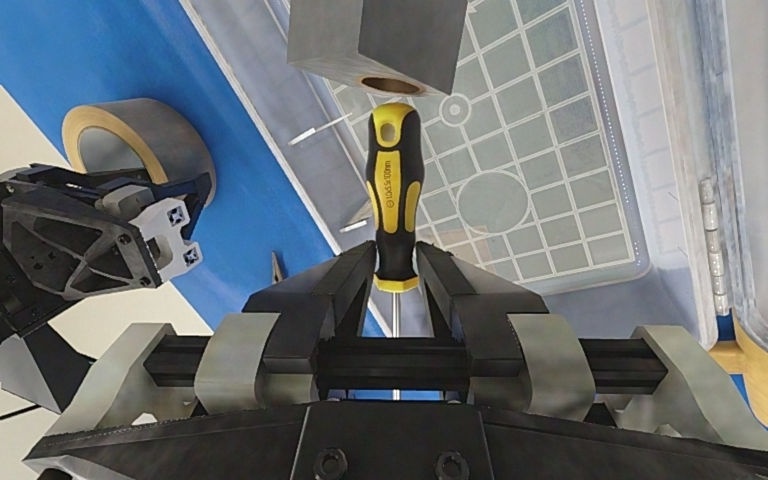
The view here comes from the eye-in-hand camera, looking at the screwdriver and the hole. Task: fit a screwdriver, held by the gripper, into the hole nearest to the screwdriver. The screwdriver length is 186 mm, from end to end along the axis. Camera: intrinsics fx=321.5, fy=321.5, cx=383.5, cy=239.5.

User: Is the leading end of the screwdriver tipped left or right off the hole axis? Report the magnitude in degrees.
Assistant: 9° left
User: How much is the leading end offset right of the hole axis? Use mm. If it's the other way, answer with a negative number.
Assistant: 3
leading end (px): (394, 103)
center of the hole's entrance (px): (390, 85)
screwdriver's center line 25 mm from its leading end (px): (394, 160)
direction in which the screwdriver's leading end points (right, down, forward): [-0.01, -0.98, -0.21]
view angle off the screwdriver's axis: 79°
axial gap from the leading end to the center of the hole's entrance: 7 mm
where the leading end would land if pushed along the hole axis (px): (396, 86)
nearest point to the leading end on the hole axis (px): (388, 102)
